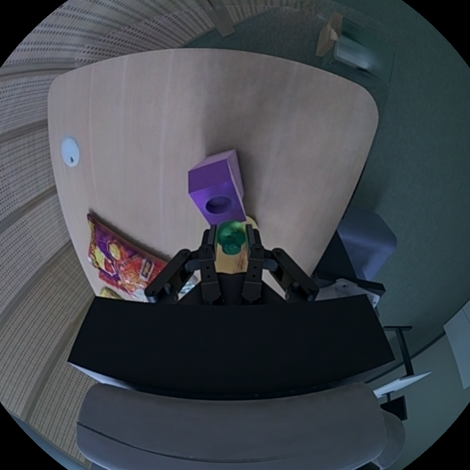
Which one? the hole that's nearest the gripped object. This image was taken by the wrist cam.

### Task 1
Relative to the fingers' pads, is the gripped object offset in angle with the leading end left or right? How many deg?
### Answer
Left, 1°

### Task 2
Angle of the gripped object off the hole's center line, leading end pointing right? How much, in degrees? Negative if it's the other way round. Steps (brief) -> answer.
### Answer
Leading end at [231, 229]
20 mm back along its center line: [231, 243]
If it were straight, that would be at [234, 245]
The difference has a component of 2.4 px left
At about 0.93 px/mm, that's 2.4 / 0.93 = 2.6 mm
Its tail end leans asin(2.6 / 20) = 7° that way, so its leading end points right
Answer: 7

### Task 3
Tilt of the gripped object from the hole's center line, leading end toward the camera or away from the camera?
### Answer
Away
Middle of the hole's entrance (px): [219, 205]
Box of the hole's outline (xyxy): [205, 196, 233, 214]
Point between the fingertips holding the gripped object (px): [231, 234]
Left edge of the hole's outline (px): [205, 208]
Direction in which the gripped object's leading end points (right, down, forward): [-0.03, -0.76, 0.65]
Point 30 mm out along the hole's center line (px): [222, 225]
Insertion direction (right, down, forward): [-0.17, -0.85, 0.50]
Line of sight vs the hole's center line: 51°
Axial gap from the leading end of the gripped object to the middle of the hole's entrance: 37.0 mm
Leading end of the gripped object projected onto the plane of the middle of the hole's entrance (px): [226, 204]
